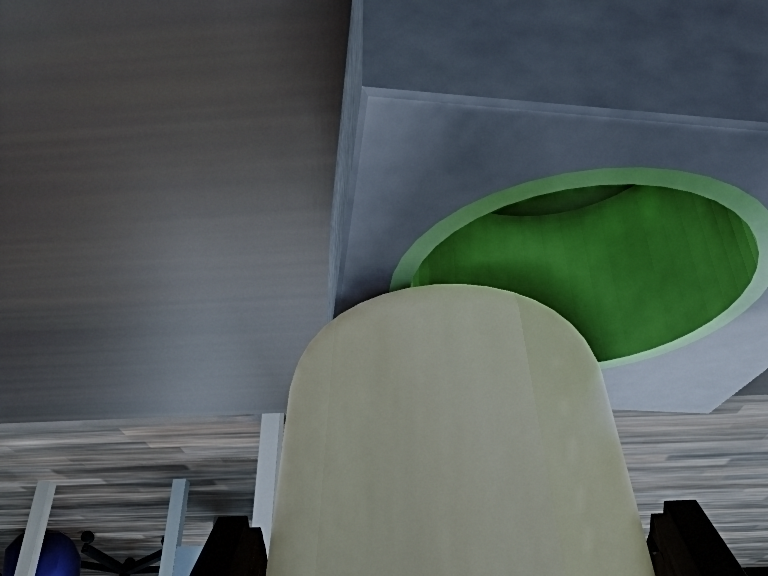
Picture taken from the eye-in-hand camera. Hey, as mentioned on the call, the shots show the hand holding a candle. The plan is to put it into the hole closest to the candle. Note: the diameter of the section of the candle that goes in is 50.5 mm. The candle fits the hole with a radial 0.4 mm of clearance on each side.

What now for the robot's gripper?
Swing the candle's tail end 13 deg away from the viewer, pivoting on its leading end. Move the candle 22.5 mm to the right and 12.3 mm toward the viewer. Then slide it straight in.
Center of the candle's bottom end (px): (443, 385)
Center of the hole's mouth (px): (576, 293)
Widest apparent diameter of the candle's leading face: 299 px
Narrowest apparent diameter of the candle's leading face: 185 px
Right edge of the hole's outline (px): (754, 275)
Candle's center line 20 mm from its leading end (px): (450, 493)
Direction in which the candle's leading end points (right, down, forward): [0.01, -0.70, 0.72]
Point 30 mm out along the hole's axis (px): (610, 487)
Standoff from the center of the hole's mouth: 7.9 mm
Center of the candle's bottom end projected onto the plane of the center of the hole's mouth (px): (441, 343)
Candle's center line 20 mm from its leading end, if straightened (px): (450, 506)
